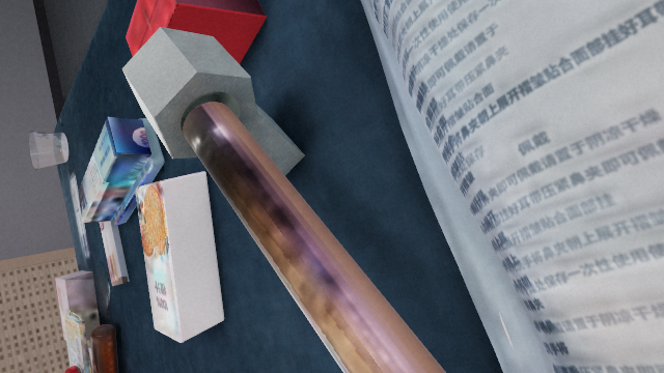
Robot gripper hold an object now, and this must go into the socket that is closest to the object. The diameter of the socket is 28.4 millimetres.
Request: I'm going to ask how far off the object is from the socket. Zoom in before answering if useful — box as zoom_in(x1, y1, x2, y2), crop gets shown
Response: zoom_in(160, 60, 360, 260)
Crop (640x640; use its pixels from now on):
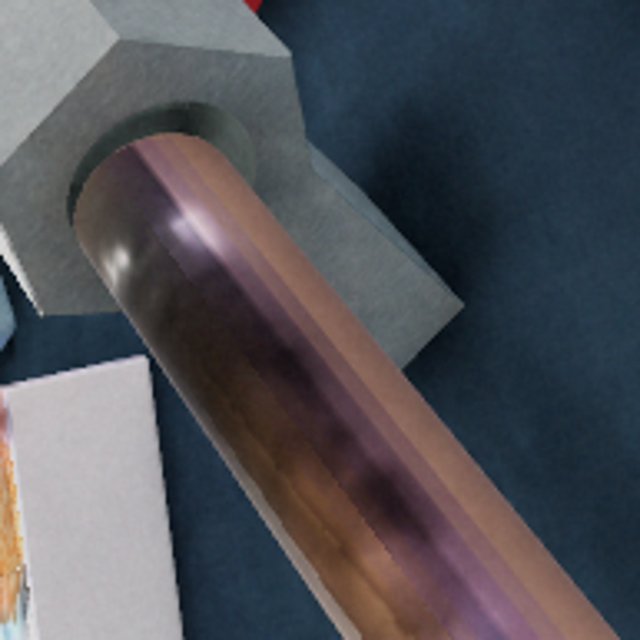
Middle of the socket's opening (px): (165, 188)
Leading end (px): (152, 200)
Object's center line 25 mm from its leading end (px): (232, 307)
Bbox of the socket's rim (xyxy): [67, 101, 256, 268]
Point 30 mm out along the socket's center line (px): (265, 318)
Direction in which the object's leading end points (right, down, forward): [-0.58, -0.65, 0.50]
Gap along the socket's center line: 0.4 mm
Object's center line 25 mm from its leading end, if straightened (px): (234, 308)
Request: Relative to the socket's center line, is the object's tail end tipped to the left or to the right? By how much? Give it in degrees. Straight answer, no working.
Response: 0°
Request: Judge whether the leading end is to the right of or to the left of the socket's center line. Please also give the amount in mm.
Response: 2.5 mm left
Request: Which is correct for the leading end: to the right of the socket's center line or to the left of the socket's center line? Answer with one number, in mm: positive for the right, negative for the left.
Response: -2.5
